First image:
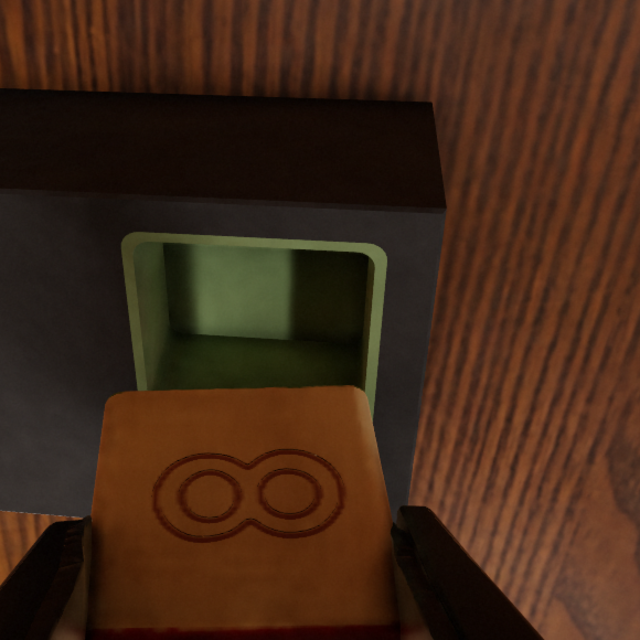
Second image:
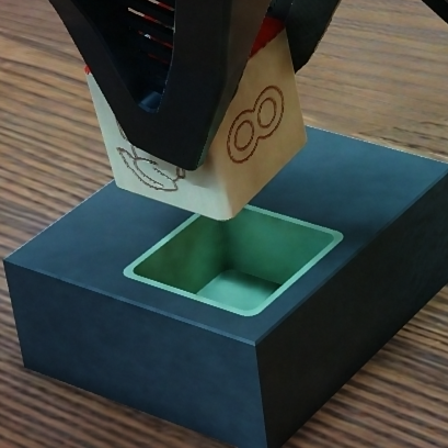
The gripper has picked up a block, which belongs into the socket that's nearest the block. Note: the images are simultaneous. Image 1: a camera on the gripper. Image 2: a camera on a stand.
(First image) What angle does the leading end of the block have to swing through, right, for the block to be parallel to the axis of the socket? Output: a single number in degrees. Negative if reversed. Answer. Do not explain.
+8.0
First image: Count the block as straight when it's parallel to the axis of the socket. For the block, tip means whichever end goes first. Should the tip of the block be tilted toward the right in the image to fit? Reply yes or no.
yes
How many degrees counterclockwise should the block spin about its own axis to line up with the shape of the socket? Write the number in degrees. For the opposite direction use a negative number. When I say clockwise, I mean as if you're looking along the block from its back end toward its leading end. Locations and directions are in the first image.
+0.5
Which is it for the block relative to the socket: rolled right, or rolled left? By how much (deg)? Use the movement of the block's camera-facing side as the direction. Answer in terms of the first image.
right, 0.5°
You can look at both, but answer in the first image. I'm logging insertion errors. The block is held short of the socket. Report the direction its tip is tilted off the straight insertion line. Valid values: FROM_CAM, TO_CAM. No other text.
FROM_CAM
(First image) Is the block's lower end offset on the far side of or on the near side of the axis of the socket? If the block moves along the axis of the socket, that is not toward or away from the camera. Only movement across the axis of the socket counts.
far side
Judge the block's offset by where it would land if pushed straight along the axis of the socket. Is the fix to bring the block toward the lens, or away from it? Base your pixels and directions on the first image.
Toward the lens, 2.6 mm.
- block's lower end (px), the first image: (237, 473)
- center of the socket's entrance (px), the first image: (253, 338)
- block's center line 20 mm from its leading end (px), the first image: (243, 624)
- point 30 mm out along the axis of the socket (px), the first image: (227, 515)
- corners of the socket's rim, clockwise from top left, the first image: (131, 240), (376, 253), (362, 426), (149, 411)
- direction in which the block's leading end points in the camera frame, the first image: [-0.02, -0.55, 0.83]
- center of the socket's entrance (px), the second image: (234, 254)
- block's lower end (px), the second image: (212, 164)
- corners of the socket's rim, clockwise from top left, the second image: (128, 272), (219, 200), (338, 236), (250, 312)
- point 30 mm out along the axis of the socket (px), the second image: (219, 131)
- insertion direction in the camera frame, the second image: [0.05, 0.85, 0.53]
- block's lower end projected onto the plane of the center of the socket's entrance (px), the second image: (223, 251)
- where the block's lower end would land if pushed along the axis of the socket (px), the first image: (255, 352)
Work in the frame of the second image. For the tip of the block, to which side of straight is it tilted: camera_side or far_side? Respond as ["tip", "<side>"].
["tip", "far_side"]
